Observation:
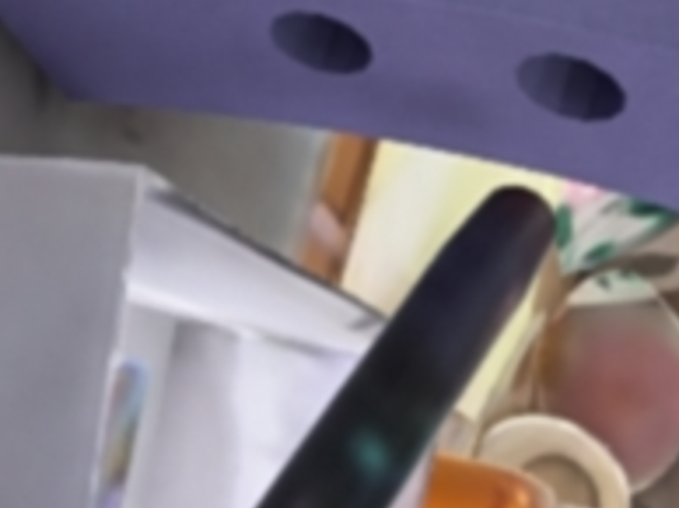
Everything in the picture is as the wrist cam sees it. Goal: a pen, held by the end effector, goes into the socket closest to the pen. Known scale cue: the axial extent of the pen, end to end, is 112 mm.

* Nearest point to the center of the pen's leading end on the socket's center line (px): [540, 194]
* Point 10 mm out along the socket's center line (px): [552, 150]

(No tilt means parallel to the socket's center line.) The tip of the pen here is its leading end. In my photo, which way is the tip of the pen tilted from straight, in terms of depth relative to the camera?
Away from the camera

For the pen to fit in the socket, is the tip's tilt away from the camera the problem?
Yes
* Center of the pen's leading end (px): [529, 205]
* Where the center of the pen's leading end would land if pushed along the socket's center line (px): [559, 101]
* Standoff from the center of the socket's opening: 16.5 mm

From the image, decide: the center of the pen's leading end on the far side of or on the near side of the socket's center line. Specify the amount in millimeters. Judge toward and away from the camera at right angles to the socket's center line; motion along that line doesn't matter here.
Far side, 3.6 mm
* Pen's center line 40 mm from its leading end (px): [369, 438]

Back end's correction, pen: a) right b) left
a

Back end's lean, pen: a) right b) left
b
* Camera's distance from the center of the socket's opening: 14.4 cm
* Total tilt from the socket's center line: 19°
